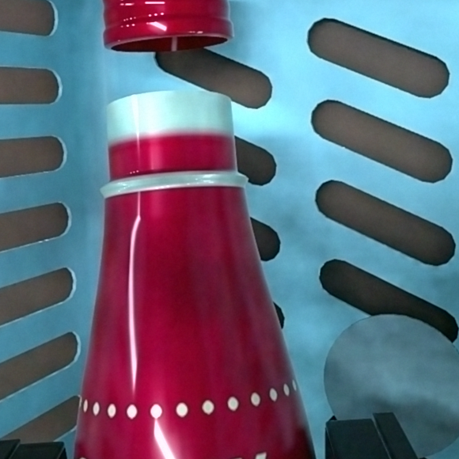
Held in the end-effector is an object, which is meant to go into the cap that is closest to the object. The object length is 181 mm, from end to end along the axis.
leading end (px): (168, 106)
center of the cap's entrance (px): (169, 44)
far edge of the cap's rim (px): (169, 51)
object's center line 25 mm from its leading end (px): (176, 215)
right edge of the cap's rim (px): (228, 40)
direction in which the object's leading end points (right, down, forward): [-0.08, -0.99, 0.13]
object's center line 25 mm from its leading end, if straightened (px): (177, 214)
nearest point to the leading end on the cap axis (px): (174, 107)
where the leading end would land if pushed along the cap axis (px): (162, 36)
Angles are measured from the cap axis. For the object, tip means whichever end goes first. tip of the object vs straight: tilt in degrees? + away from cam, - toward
+10.8°
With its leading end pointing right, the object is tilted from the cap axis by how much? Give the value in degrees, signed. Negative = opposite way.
0.6
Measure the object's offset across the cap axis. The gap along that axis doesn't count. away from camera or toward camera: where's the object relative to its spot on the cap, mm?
toward camera, 16.7 mm
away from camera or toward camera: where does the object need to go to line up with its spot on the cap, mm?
away from camera, 16.7 mm
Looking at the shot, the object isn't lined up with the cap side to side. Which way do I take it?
Right
